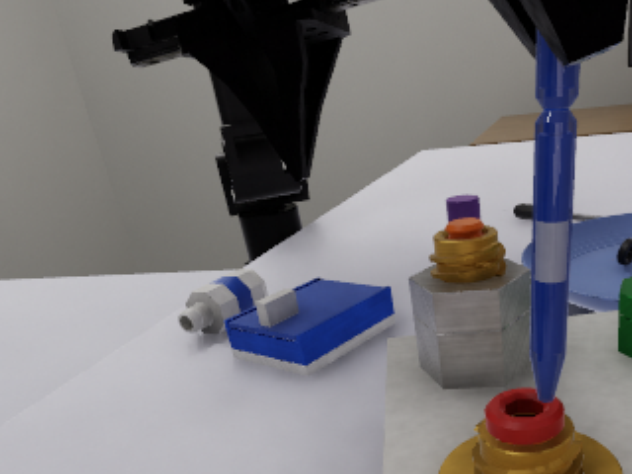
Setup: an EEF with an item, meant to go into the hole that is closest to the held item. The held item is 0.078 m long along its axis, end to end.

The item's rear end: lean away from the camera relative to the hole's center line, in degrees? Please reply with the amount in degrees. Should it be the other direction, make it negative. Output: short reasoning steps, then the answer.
If it were straight, the item would be seen about 60° from end-on
It's seen about 62° from end-on
Its rear end leans 62 - 60 = 2° away from the camera, so its bottom points toward the camera
So: 2

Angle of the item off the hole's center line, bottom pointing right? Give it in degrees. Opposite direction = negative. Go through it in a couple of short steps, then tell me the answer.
Bottom at [545, 399]
50 mm back along its center line: [554, 165]
If it were straight, that would be at [537, 167]
The difference has a component of 17.1 px right
At about 5.42 px/mm, that's 17.1 / 5.42 = 3.2 mm
Its rear end leans asin(3.2 / 50) = 4° that way, so its bottom points left
So: -4

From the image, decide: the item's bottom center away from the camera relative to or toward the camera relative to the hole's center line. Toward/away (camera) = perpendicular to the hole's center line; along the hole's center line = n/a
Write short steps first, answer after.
Bottom at [545, 399], hole at [523, 404]
Gap along the axis ≈ 2.2 mm
Pushed straight in, it lands at [546, 408]
Its miss has a component of 4.5 px toward the camera
Scale that way ≈ 2.25 px/mm
Offset = 4.5 / 2.25 = 2.0 mm
So: toward
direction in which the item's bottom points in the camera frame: [0.04, 0.91, 0.41]
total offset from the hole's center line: 5.4 mm
